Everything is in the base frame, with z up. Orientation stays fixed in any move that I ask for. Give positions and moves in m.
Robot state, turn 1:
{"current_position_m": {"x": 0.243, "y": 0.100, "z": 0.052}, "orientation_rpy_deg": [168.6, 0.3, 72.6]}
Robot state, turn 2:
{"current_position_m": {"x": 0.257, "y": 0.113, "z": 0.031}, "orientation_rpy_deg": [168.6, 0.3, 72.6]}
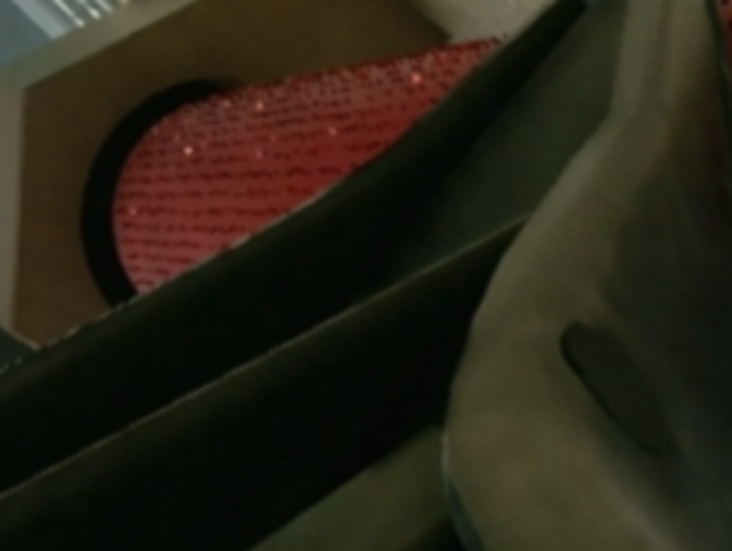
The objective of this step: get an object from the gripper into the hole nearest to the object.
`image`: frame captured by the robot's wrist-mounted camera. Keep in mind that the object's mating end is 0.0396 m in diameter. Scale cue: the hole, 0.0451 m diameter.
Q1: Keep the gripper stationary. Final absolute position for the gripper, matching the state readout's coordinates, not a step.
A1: {"x": 0.257, "y": 0.113, "z": 0.031}
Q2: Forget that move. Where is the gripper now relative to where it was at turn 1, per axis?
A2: {"x": 0.014, "y": 0.013, "z": -0.021}
